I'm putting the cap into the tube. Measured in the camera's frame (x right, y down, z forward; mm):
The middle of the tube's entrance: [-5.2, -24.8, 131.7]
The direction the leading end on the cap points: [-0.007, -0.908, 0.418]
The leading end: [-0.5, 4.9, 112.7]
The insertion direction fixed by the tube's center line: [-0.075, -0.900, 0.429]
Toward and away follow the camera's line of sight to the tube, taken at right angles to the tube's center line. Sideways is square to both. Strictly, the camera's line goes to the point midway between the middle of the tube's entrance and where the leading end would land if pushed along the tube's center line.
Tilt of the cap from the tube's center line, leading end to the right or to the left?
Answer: Right

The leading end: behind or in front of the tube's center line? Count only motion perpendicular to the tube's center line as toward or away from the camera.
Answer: In front

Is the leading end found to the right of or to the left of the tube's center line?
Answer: Right

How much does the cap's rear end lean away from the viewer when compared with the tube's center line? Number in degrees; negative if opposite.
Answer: 1
